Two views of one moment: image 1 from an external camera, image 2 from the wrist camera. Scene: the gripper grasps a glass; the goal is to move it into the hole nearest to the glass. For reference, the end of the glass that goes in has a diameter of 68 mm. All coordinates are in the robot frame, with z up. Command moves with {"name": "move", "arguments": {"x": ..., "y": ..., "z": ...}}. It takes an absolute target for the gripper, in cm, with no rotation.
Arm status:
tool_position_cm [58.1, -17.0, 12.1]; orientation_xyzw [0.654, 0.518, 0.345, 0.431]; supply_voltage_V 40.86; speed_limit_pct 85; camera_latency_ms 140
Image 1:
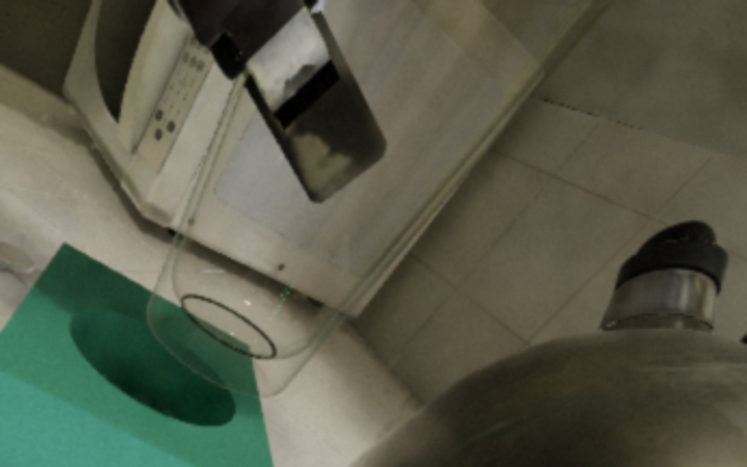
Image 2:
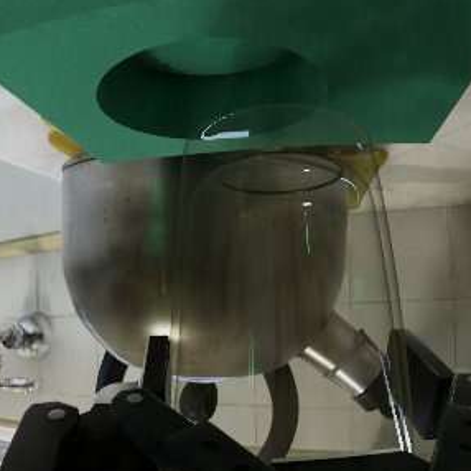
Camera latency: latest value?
140 ms
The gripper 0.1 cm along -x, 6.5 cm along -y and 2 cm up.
{"name": "move", "arguments": {"x": 58.0, "y": -23.5, "z": 14.1}}
